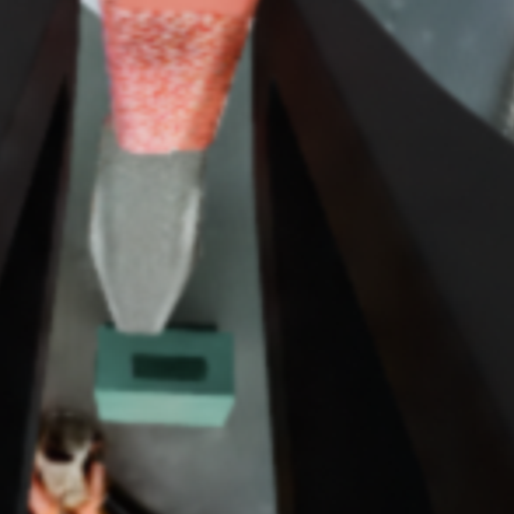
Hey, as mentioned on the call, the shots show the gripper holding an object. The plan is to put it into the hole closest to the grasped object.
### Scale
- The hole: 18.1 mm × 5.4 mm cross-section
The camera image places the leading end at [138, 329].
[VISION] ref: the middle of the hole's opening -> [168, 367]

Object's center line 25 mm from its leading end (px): [142, 293]
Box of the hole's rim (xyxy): [128, 354, 208, 381]
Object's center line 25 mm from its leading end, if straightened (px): [138, 295]
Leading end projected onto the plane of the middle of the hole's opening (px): [139, 357]
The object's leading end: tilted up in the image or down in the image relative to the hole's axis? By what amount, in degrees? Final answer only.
1.0 degrees down
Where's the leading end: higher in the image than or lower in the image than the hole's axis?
Higher
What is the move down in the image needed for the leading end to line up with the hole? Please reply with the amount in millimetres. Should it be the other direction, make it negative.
+2
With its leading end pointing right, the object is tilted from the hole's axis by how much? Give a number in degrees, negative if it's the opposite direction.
-1.7
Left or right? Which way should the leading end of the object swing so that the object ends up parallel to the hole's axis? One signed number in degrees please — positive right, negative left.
+1.7
